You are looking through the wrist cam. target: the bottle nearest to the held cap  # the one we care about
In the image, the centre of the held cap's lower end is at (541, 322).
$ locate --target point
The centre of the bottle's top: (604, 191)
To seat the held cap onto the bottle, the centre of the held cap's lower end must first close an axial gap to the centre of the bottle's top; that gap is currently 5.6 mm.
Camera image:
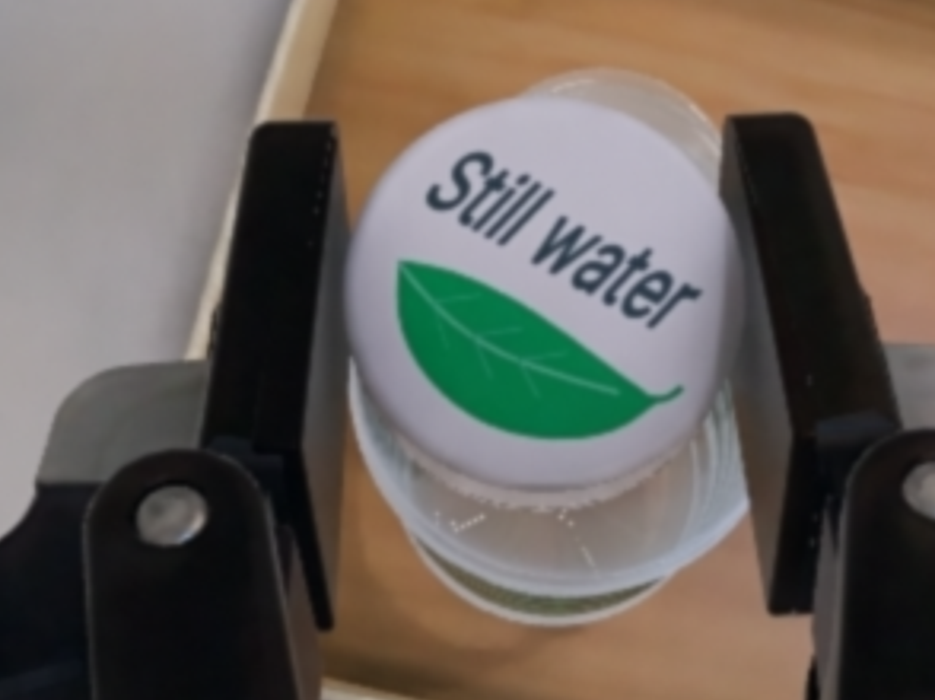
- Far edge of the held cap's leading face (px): (568, 142)
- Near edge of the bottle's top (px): (585, 324)
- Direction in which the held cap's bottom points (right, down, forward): [-0.07, 0.27, 0.96]
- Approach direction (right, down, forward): [-0.07, 0.33, 0.94]
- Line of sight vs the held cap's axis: 10 degrees
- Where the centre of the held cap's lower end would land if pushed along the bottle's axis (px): (540, 337)
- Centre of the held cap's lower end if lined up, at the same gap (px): (608, 171)
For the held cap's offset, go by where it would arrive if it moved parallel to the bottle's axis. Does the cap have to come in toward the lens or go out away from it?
out
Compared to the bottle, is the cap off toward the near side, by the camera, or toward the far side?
Toward the near side, 14.6 mm.
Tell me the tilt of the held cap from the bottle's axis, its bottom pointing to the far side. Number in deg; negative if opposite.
4
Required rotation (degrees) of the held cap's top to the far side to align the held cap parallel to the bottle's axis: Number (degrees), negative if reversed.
4
